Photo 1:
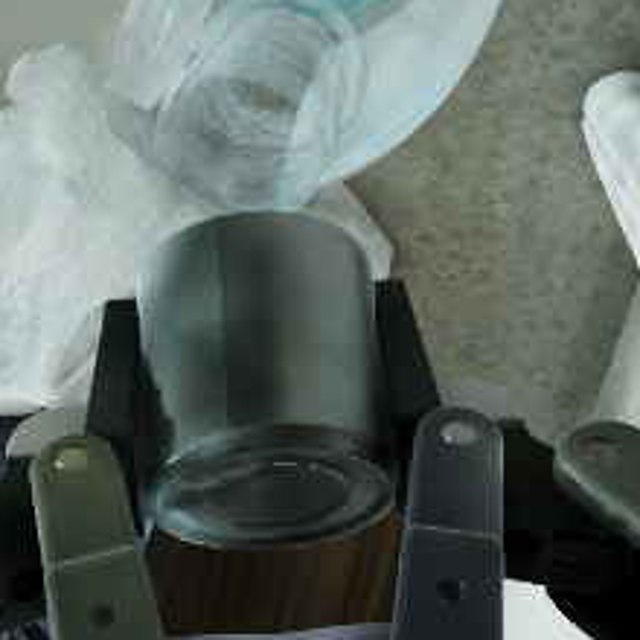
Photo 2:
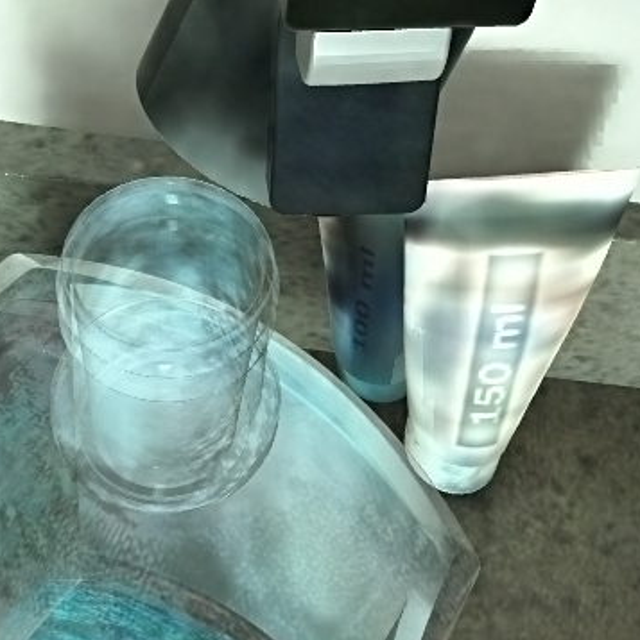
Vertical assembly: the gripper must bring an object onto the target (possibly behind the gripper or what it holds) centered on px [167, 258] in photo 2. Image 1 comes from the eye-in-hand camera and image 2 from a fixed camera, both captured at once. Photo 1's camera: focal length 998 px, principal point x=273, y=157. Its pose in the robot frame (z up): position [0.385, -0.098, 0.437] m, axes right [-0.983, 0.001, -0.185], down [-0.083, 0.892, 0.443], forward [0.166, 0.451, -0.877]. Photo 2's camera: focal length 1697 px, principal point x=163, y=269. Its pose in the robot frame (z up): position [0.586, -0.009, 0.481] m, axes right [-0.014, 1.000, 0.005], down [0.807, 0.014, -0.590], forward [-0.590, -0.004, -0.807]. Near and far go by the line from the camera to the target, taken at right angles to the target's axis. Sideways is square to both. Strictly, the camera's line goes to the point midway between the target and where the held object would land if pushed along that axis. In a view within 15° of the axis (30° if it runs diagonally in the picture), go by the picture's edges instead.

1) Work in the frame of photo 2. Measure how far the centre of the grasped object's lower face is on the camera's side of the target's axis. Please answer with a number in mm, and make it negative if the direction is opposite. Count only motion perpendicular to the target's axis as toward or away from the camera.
-8.6
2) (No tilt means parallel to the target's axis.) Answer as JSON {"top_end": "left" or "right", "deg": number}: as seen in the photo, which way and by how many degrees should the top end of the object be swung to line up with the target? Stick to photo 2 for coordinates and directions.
{"top_end": "left", "deg": 20}
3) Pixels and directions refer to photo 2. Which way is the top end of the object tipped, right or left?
It's tipped right.
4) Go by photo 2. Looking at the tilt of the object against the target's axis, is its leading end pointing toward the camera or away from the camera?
toward
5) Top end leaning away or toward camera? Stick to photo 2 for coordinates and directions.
away
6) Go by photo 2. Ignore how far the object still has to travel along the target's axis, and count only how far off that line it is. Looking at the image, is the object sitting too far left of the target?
No
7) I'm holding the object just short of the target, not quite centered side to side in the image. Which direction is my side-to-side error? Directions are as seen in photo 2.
Rightward.
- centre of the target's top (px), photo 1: x=238, y=151
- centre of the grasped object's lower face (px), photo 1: x=255, y=281
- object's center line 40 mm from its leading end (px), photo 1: x=272, y=490
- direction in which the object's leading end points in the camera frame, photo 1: [-0.08, -0.74, 0.67]
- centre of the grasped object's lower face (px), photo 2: x=265, y=125
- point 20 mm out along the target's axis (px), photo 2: x=167, y=179
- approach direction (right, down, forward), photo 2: [0.00, 0.59, 0.81]
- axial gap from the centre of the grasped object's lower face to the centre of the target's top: 23.2 mm
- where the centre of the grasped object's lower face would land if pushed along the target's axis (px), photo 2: x=257, y=220
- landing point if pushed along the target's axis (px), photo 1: x=277, y=218
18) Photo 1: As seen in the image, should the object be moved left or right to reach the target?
Left
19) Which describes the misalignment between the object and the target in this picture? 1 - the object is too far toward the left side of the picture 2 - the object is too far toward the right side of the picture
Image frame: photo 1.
2
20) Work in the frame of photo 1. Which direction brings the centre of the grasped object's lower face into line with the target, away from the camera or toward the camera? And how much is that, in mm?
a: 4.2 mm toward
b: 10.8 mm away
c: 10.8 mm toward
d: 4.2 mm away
c
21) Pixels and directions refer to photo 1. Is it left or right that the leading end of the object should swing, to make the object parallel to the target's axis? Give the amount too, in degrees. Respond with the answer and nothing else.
right, 21°
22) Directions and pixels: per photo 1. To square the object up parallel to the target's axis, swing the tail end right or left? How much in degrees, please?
left, 21°
